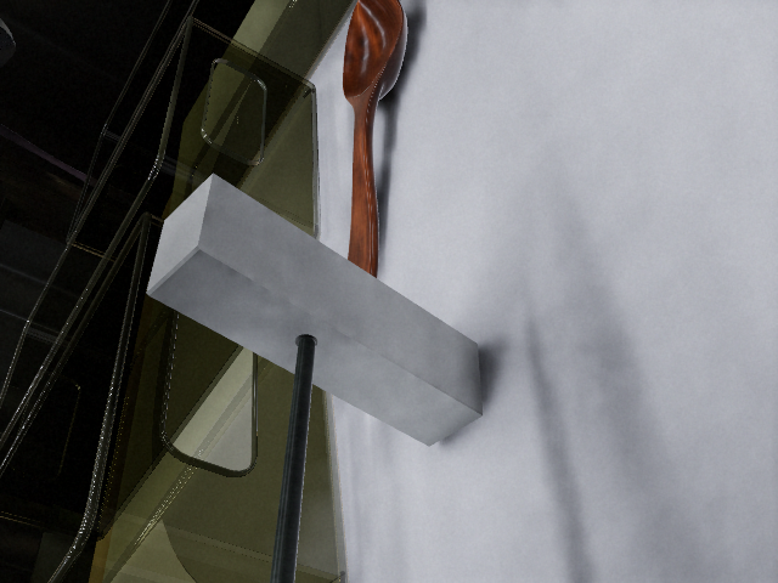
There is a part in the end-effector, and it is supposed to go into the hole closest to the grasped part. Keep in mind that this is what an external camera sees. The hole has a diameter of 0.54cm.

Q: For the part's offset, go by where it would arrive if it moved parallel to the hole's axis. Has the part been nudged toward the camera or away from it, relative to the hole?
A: Toward it
